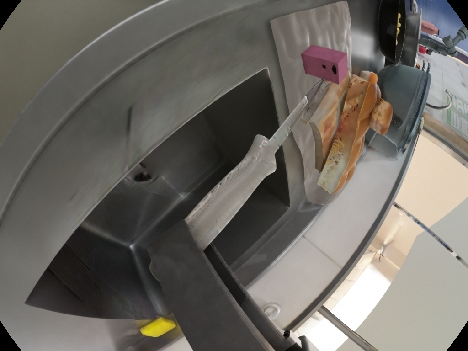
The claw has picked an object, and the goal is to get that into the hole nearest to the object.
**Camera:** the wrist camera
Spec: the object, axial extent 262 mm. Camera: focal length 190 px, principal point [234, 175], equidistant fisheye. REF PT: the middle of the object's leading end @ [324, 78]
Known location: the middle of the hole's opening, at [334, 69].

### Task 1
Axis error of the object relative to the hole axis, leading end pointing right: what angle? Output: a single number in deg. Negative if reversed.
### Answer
-1

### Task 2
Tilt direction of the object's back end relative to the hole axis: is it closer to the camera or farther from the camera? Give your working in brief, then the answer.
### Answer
Leading end at [324, 78]
50 mm back along its center line: [309, 96]
If it were straight, that would be at [303, 101]
The difference has a component of 6.6 px closer to the camera
At about 0.51 px/mm, that's 6.6 / 0.51 = 12.9 mm
Its back end leans asin(12.9 / 50) = 15° that way, so its leading end points farther from the camera
Answer: closer

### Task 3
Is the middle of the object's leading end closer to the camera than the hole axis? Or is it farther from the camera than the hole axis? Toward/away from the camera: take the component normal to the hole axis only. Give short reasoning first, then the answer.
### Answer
Leading end at [324, 78], hole at [334, 69]
Gap along the axis ≈ 30.0 mm
Pushed straight in, it lands at [334, 67]
Its miss has a component of 2.2 px closer to the camera
Scale that way ≈ 0.51 px/mm
Offset = 2.2 / 0.51 = 4.3 mm
Answer: closer
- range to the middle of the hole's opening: 27.7 cm
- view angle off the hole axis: 42 deg
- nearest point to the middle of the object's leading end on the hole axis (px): [324, 80]
